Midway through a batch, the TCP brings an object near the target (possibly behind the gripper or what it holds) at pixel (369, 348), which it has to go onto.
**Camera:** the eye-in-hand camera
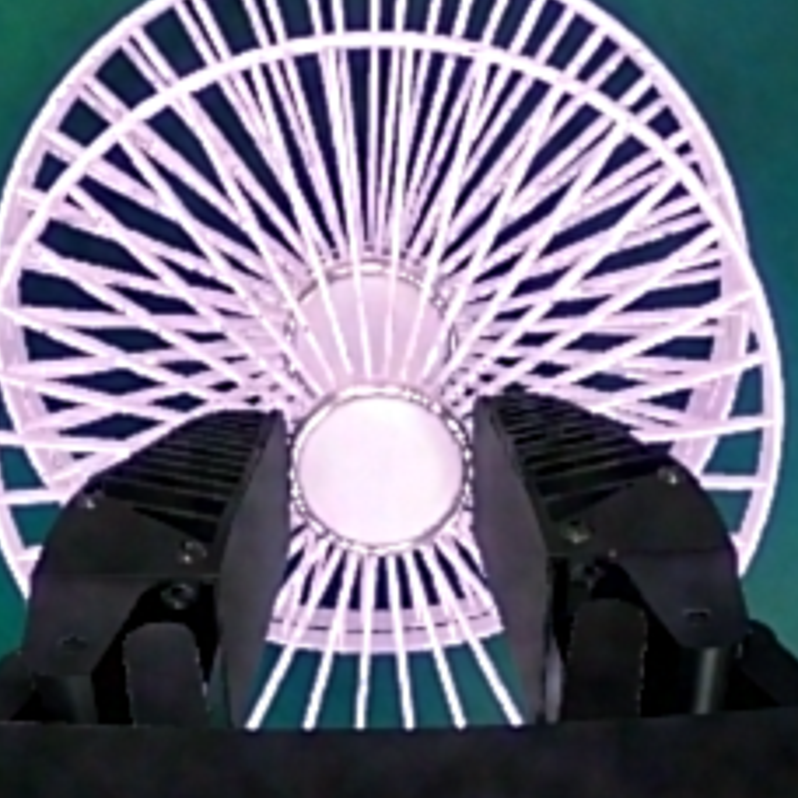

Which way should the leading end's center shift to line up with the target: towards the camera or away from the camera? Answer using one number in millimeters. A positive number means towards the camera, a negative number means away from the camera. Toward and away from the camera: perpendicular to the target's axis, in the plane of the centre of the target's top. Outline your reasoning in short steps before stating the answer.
Leading end at (379, 446), target at (369, 348)
Gap along the axis ≈ 7.9 mm
Pushed straight on, it lands at (379, 426)
Its miss has a component of 78.0 px away from the camera
Scale that way ≈ 5.13 px/mm
Offset = 78.0 / 5.13 = 15.2 mm
=> 15.2
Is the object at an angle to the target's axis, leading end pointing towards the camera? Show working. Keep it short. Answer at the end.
If it were straight, the object would be seen about 27° from end-on
It's seen about 22° from end-on
Its back end leans 27 - 22 = 5° towards the camera, so its leading end points away from the camera
=> No
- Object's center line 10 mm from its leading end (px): (379, 469)
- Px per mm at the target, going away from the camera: 5.3
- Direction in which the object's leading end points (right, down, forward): [0.02, -0.35, 0.94]
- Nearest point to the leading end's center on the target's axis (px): (370, 366)
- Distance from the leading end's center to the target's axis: 15.3 mm
